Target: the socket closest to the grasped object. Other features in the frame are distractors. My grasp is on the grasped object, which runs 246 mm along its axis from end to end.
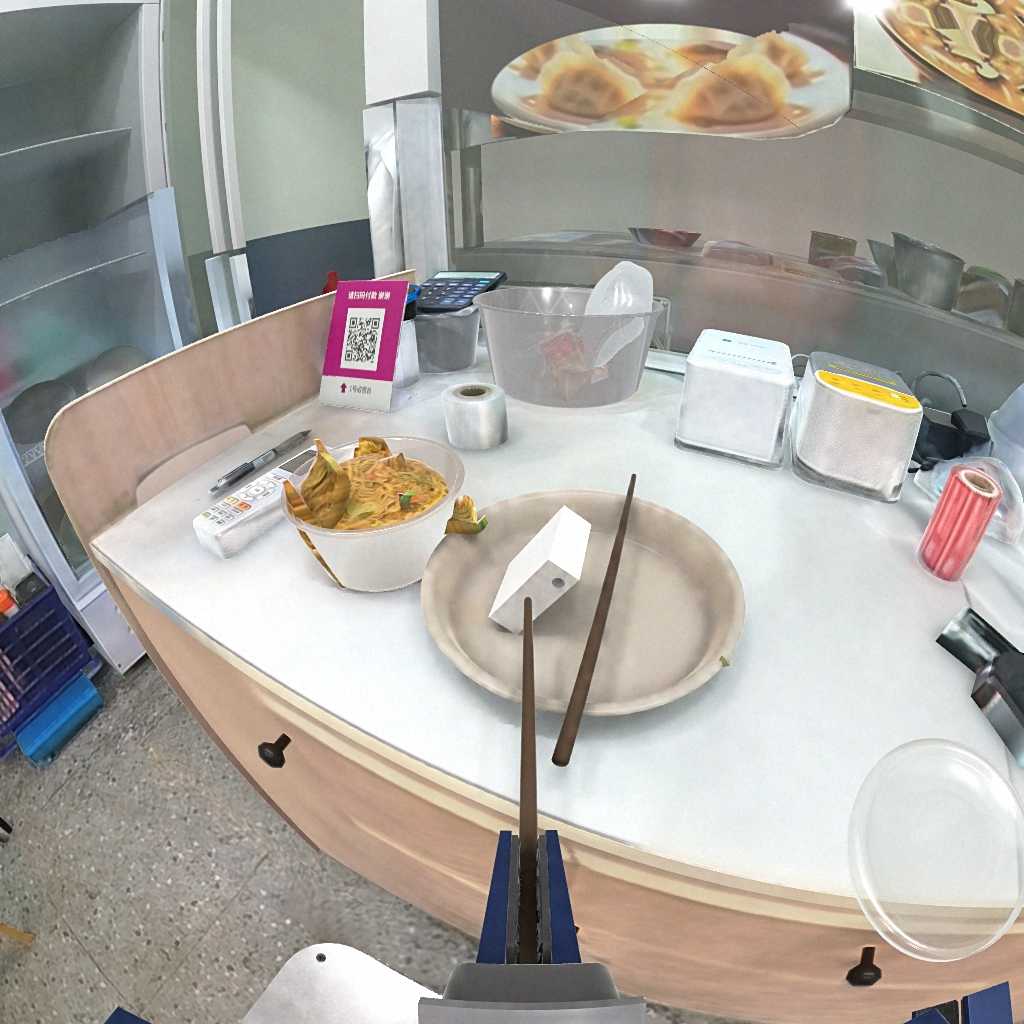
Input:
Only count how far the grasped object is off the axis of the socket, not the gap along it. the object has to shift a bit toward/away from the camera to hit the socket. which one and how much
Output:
toward, 4.5 mm
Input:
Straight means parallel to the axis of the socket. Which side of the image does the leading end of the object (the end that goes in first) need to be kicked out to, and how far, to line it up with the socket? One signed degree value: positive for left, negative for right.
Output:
-13°
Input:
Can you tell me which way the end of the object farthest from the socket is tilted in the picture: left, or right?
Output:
Right
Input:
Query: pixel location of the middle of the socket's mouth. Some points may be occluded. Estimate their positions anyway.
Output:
(558, 583)
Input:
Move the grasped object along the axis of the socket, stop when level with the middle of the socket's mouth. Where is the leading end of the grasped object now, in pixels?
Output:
(533, 582)
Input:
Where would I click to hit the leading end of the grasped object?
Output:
(527, 598)
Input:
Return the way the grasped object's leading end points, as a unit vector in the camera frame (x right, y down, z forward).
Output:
[0.02, -0.56, 0.83]
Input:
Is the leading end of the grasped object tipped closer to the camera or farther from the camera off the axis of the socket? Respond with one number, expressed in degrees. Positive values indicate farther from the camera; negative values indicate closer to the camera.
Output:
3
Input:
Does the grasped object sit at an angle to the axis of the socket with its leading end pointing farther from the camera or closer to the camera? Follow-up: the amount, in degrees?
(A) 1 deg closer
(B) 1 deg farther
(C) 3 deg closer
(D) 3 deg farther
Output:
D
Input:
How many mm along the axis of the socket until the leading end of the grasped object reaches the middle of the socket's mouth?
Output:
12.6 mm
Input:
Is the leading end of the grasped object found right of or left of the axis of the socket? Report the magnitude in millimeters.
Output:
Left, 12.9 mm
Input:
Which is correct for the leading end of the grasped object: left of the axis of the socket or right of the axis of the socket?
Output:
Left
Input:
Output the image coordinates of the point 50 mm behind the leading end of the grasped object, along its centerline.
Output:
(528, 675)
